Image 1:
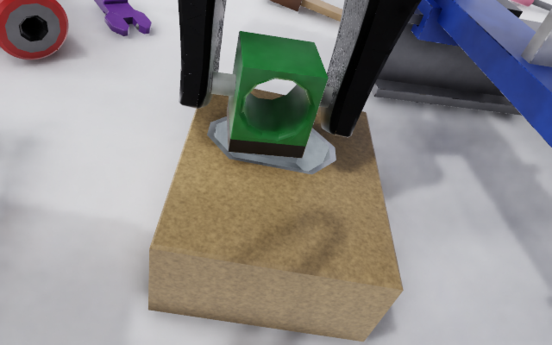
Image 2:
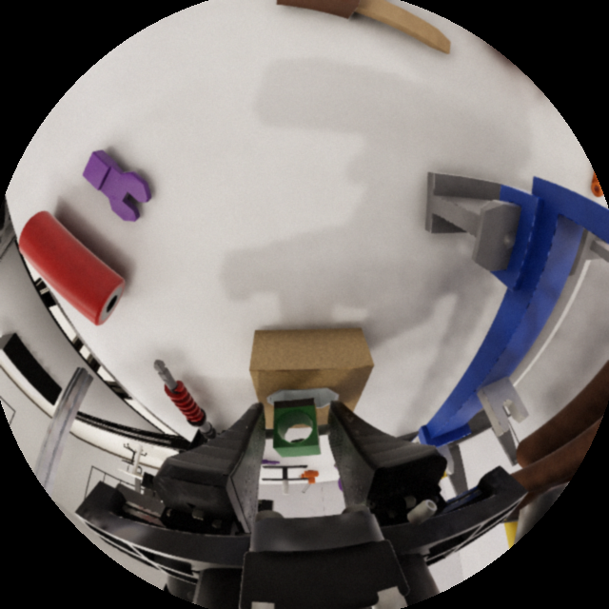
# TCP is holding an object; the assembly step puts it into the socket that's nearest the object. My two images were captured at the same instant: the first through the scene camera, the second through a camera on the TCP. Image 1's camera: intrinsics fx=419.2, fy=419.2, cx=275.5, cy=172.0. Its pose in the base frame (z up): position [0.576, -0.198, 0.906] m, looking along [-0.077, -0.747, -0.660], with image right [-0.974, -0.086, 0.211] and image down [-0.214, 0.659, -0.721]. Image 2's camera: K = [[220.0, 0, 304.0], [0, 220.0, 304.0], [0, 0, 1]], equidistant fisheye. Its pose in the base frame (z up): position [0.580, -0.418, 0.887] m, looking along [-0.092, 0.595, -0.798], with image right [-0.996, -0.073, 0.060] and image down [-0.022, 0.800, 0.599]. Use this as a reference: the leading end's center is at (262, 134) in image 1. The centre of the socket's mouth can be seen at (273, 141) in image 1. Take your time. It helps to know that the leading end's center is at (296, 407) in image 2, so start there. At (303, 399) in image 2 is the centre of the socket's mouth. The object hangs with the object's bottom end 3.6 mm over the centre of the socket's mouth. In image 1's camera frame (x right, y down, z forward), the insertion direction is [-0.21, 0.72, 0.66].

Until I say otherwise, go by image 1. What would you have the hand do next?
Shift the object 3.6 mm to the right and 2.8 mm away from the viewer. Then push it straight in.
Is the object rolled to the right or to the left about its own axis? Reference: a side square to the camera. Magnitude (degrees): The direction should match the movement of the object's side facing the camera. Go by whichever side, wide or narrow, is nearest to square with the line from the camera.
Right, 12.9°
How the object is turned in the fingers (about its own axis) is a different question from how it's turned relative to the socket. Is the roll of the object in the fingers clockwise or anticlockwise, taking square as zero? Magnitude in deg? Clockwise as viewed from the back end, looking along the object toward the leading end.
Anticlockwise, 9.0°
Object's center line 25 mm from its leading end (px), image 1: (280, 61)
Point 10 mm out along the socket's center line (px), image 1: (280, 115)
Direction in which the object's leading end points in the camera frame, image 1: [-0.21, 0.73, 0.65]
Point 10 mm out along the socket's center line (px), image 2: (304, 415)
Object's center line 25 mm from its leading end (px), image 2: (298, 447)
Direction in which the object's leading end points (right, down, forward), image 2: [-0.06, -0.59, 0.80]
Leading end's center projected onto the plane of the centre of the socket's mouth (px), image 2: (296, 401)
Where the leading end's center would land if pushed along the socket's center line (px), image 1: (260, 143)
